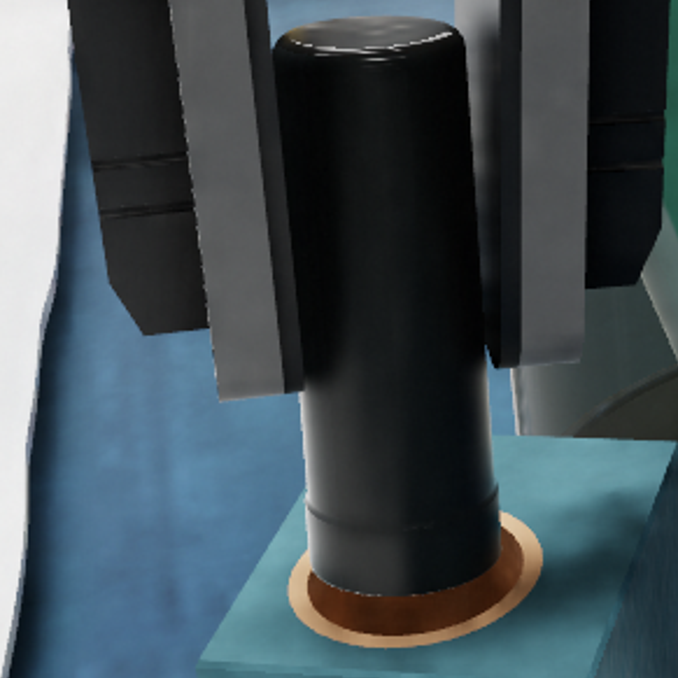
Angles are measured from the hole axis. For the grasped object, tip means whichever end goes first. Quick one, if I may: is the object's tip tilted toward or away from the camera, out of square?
Toward
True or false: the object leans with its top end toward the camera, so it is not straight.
False
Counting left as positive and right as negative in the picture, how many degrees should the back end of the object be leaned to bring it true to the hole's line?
4.9°
